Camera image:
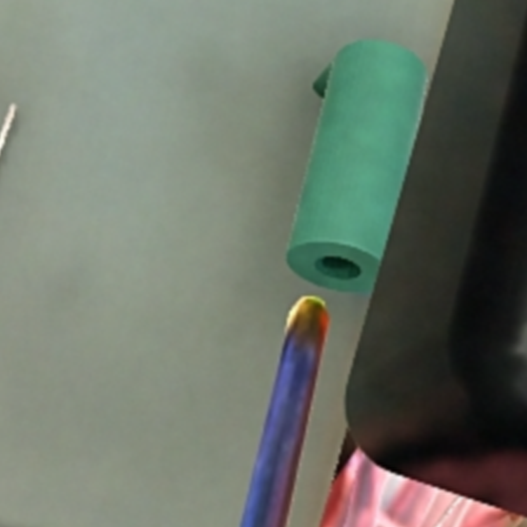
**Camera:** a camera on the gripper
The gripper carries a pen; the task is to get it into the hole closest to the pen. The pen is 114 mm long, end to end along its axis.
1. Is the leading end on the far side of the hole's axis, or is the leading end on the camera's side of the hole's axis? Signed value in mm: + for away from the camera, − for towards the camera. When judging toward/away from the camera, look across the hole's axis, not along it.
3.8

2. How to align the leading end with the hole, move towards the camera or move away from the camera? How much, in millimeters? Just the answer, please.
Towards, 3.8 mm

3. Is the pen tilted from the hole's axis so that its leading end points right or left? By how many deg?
0 degrees

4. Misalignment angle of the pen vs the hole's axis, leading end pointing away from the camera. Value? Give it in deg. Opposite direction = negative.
8
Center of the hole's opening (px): (337, 268)
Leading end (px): (312, 303)
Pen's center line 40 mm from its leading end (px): (273, 479)
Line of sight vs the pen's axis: 58 degrees
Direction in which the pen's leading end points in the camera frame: [0.19, -0.80, 0.57]
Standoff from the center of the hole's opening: 7.5 mm
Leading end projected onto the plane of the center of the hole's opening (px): (319, 272)
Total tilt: 8 degrees
